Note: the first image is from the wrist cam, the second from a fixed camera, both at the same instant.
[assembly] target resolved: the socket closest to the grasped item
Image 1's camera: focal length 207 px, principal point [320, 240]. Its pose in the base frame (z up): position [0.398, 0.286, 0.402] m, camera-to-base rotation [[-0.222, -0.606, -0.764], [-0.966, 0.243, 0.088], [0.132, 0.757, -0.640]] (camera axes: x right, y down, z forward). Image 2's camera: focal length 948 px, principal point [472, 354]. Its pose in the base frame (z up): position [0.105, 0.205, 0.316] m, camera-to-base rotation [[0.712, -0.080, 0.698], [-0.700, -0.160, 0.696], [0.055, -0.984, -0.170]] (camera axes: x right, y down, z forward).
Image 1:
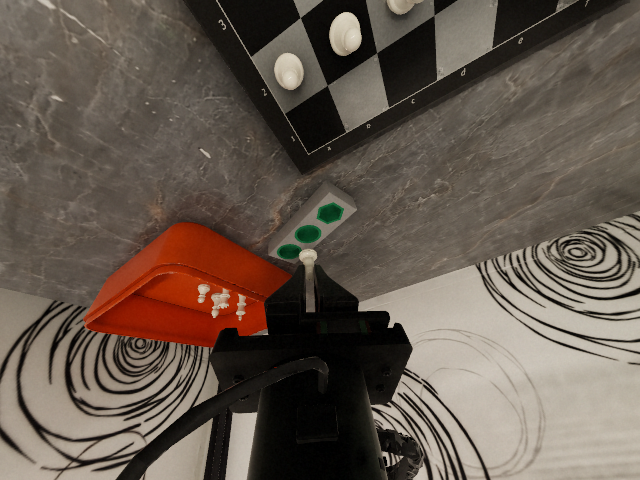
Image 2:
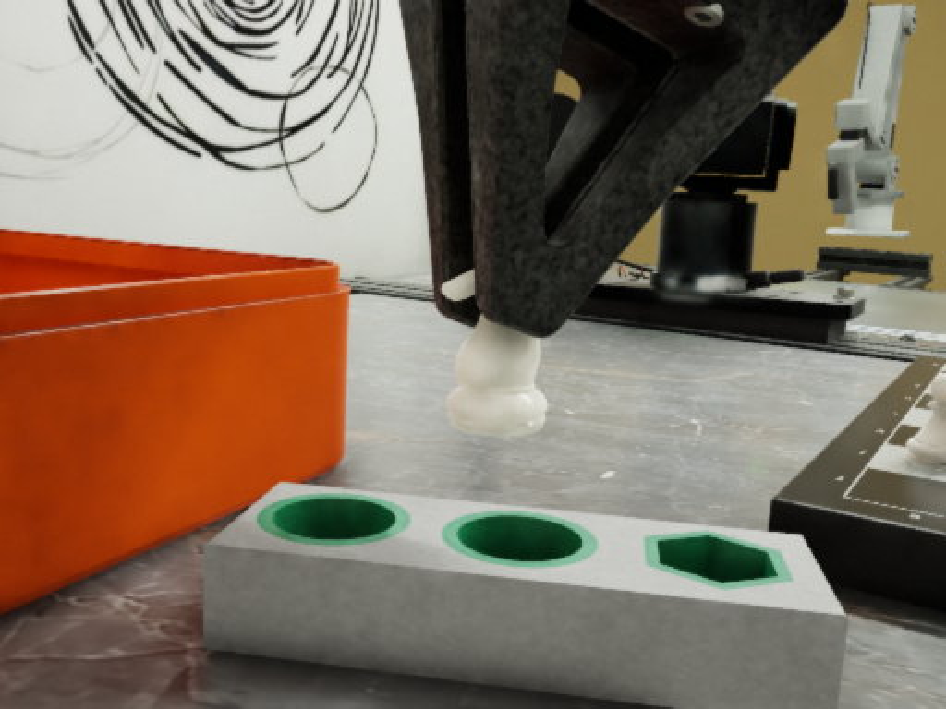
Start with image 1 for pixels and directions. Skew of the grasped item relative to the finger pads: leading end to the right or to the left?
Left
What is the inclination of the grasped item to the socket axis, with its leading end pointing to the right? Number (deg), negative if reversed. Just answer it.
1
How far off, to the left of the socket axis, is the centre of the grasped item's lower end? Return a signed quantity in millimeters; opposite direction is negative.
3
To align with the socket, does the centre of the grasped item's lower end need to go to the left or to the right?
Right
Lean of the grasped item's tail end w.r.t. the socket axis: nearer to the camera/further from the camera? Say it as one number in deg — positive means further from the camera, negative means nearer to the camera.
1
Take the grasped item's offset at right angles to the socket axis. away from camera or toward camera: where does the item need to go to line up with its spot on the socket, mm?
toward camera, 5 mm
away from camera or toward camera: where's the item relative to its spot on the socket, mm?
away from camera, 5 mm
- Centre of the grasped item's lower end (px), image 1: [307, 253]
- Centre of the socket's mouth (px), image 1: [308, 234]
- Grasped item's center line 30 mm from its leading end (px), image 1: [310, 279]
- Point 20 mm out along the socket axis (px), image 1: [309, 249]
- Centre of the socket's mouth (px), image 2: [519, 537]
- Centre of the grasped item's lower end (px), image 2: [496, 425]
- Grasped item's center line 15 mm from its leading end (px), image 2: [498, 344]
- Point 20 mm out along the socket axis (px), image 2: [526, 434]
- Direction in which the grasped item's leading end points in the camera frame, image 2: [-0.03, 0.99, 0.16]
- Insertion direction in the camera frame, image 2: [-0.06, 0.98, 0.17]
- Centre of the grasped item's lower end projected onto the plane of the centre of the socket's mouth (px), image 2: [489, 536]
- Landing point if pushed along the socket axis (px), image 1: [306, 237]
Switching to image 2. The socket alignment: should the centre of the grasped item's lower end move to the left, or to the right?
Right
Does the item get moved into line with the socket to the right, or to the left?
right
